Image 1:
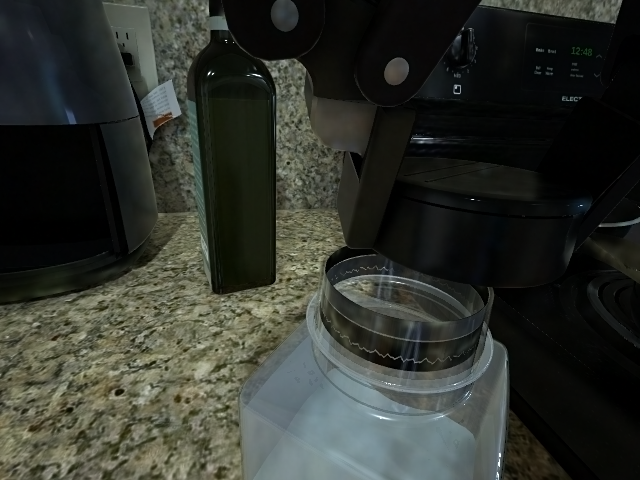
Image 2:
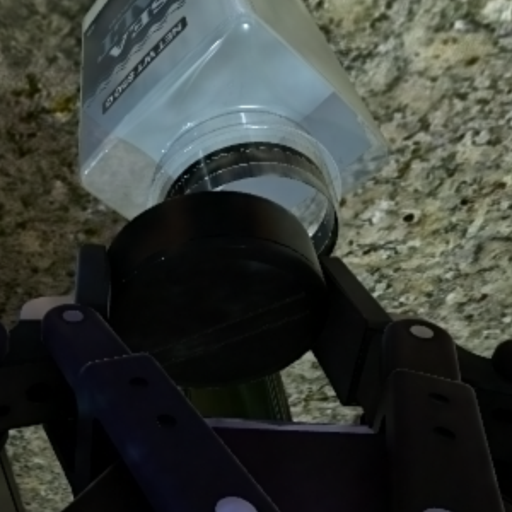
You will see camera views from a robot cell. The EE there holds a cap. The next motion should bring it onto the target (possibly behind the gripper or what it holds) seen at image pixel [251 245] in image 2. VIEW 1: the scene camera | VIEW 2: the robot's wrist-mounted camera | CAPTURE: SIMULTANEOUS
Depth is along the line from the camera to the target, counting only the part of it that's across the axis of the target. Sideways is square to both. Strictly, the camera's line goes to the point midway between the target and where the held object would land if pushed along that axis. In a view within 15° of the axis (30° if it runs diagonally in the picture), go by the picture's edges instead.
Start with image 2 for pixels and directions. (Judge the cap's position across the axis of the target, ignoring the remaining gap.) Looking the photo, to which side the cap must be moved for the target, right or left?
Right
